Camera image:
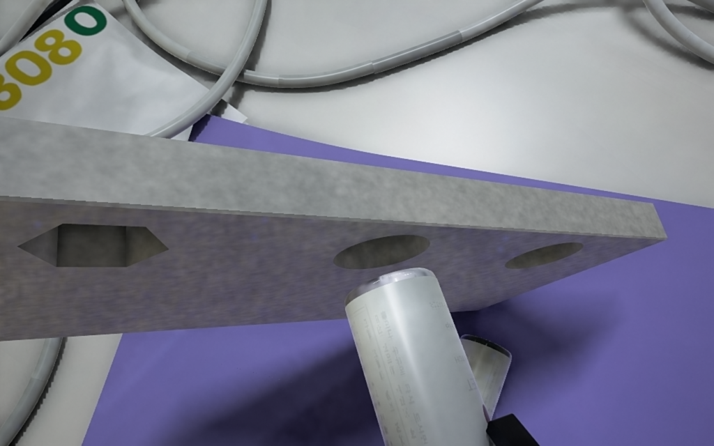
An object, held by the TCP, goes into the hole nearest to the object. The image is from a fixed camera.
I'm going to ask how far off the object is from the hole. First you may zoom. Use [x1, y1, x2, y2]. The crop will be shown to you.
[220, 156, 510, 446]
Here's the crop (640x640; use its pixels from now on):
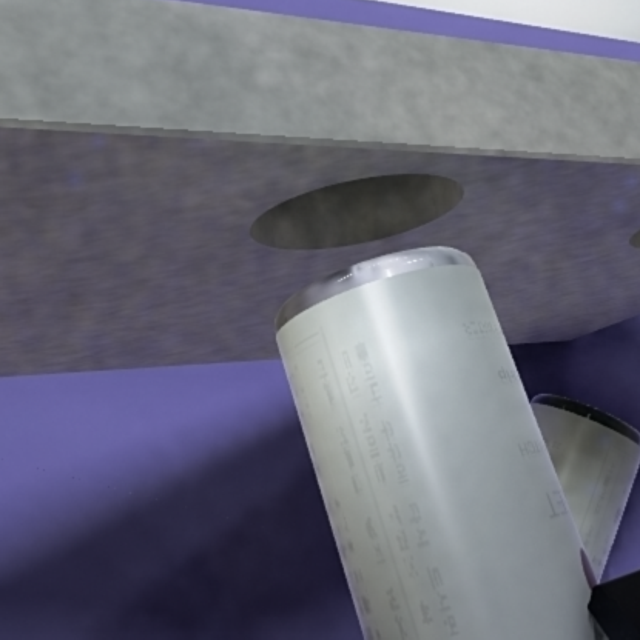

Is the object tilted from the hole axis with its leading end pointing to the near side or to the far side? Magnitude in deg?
1° to the far side

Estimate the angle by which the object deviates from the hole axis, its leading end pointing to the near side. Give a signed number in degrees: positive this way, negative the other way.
-1

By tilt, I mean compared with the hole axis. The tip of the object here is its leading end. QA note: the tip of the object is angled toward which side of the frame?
Left
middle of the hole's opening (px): (357, 214)
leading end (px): (370, 283)
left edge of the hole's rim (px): (250, 236)
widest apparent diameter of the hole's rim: 218 px
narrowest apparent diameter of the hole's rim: 64 px
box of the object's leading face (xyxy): [271, 241, 468, 322]
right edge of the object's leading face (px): (468, 252)
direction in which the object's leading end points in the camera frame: [-0.29, -0.88, 0.38]

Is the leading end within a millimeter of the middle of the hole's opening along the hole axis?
no
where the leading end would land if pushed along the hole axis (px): (356, 216)
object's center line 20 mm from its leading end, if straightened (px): (407, 464)
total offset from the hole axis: 1 mm
